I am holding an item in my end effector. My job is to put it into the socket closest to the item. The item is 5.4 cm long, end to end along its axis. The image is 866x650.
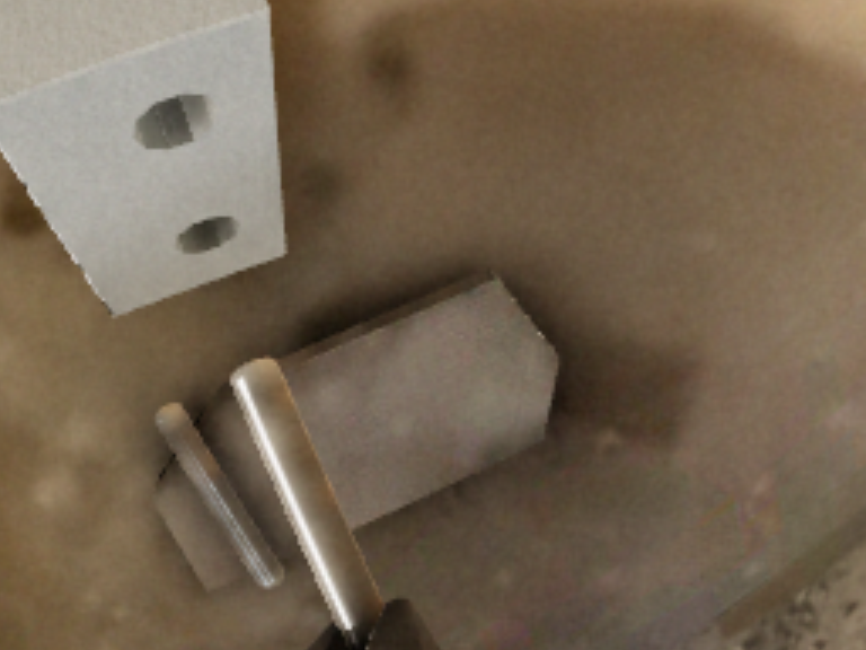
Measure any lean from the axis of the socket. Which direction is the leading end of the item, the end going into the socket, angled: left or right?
left
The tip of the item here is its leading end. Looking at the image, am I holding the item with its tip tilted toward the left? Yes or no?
Yes
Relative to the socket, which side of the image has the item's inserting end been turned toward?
Left
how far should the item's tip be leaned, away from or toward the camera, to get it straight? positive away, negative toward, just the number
+7°
